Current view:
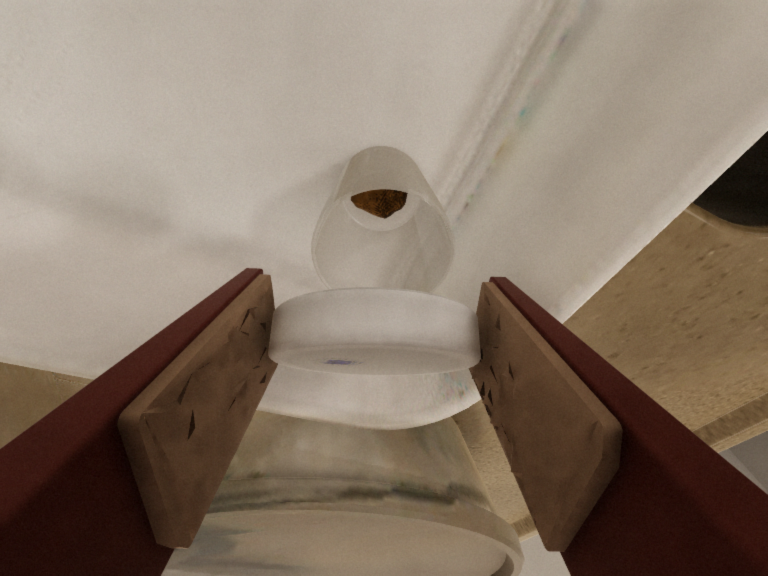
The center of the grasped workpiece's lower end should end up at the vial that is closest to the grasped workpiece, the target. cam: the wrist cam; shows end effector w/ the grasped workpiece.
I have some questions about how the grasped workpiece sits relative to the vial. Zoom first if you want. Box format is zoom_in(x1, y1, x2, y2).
zoom_in(190, 30, 620, 460)
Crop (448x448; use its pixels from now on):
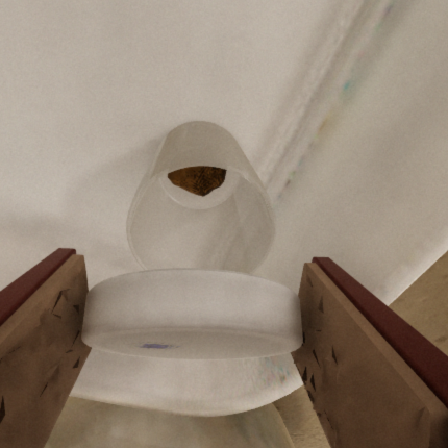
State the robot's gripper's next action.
Tilt the grasped workpiece's tail end 31.2 deg nearer to the camera, pivoting on its leading end. Move the grasped workpiece 2.0 mm to the right and 3.9 mm nearer to the camera. Then push it straight on.
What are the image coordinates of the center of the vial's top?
(201, 236)
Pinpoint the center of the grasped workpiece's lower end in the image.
(193, 306)
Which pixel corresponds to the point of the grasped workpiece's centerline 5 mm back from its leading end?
(193, 329)
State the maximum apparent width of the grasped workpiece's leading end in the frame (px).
213 px
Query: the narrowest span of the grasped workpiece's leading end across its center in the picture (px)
60 px
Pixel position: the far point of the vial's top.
(201, 294)
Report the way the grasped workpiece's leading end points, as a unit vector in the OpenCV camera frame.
[0.02, -0.92, 0.38]
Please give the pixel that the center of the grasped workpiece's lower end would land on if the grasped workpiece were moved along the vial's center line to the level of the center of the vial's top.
(194, 249)
